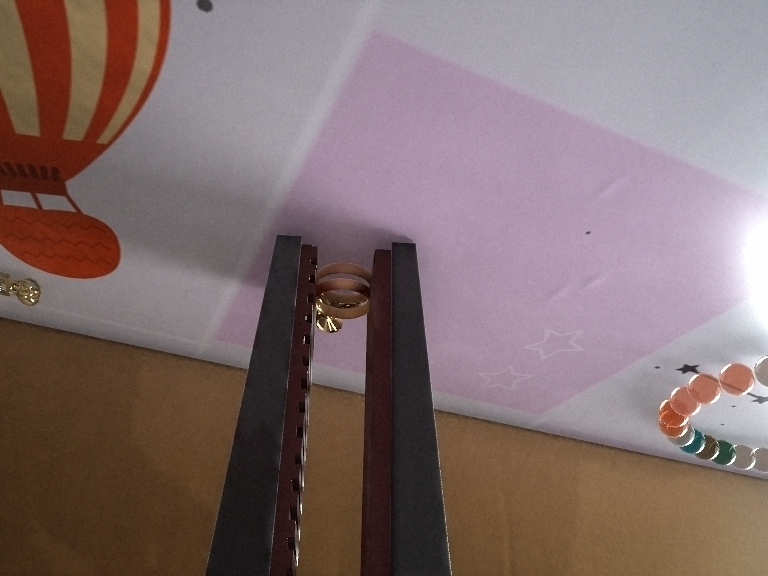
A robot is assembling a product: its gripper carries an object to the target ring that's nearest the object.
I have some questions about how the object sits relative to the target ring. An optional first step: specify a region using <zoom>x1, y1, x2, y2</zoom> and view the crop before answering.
<zoom>280, 240, 390, 350</zoom>
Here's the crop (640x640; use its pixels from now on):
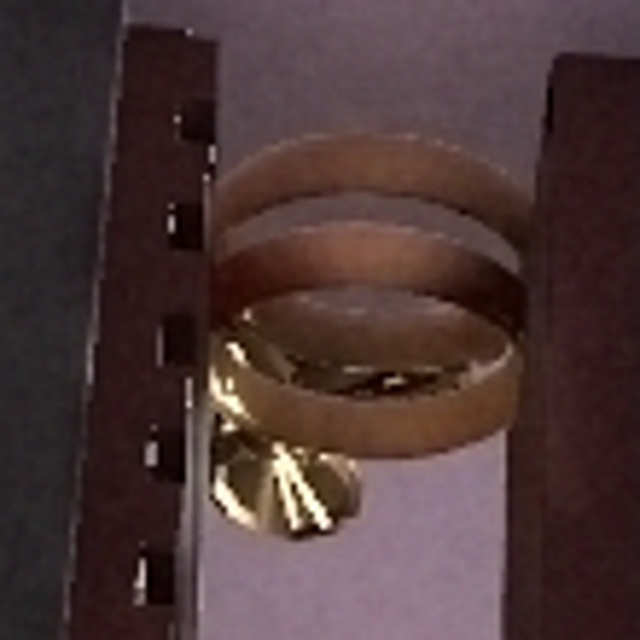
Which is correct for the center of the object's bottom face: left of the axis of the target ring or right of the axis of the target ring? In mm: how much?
0.8 mm left
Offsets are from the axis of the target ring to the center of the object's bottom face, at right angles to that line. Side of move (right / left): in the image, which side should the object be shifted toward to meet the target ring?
Right
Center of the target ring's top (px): (382, 287)
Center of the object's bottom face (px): (357, 318)
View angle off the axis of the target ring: 57°
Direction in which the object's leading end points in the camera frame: [0.01, -0.84, 0.54]
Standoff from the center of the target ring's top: 1.2 mm
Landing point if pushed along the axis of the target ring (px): (360, 289)
